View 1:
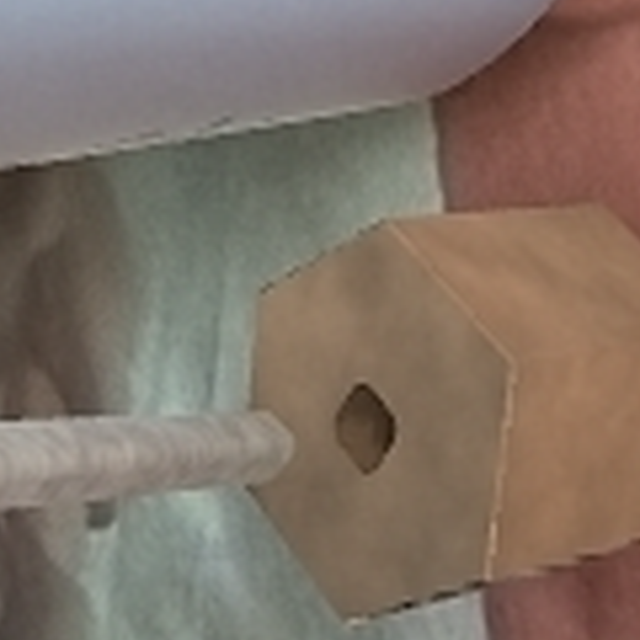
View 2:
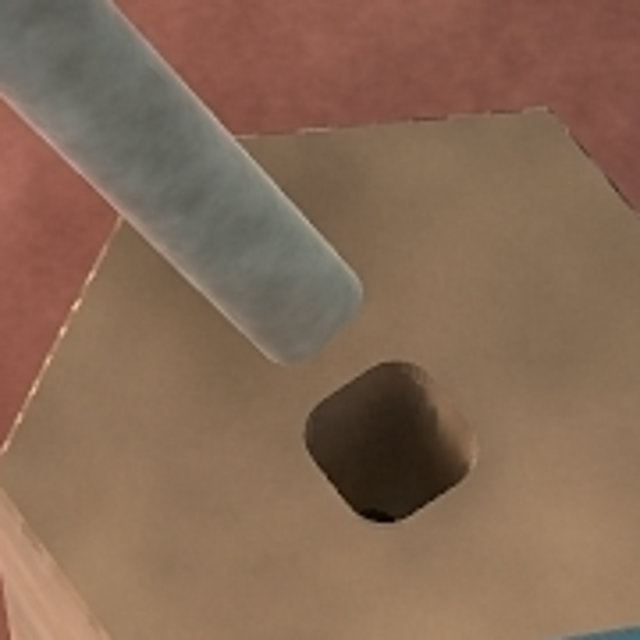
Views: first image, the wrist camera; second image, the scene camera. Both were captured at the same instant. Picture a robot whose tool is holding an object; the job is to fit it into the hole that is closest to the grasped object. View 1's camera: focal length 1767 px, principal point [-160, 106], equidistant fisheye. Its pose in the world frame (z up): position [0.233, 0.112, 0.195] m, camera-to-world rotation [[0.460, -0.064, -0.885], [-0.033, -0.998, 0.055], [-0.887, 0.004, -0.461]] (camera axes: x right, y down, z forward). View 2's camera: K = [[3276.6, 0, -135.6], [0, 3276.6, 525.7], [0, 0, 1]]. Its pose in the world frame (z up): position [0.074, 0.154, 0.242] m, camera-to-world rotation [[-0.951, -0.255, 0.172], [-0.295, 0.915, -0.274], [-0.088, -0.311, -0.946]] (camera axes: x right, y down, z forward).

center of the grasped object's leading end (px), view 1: [267, 445]
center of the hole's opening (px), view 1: [364, 428]
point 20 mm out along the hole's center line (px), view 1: [239, 448]
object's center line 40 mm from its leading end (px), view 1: [60, 461]
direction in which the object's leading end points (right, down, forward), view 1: [0.67, 0.12, 0.73]
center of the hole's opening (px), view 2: [390, 441]
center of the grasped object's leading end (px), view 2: [301, 304]
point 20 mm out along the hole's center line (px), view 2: [412, 324]
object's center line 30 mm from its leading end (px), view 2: [102, 95]
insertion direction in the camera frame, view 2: [0.09, 0.31, 0.95]
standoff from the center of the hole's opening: 21.4 mm
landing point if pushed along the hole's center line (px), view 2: [288, 430]
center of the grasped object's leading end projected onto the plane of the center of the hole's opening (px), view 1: [402, 424]
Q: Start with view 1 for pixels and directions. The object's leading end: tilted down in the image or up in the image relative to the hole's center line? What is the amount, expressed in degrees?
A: down, 2°
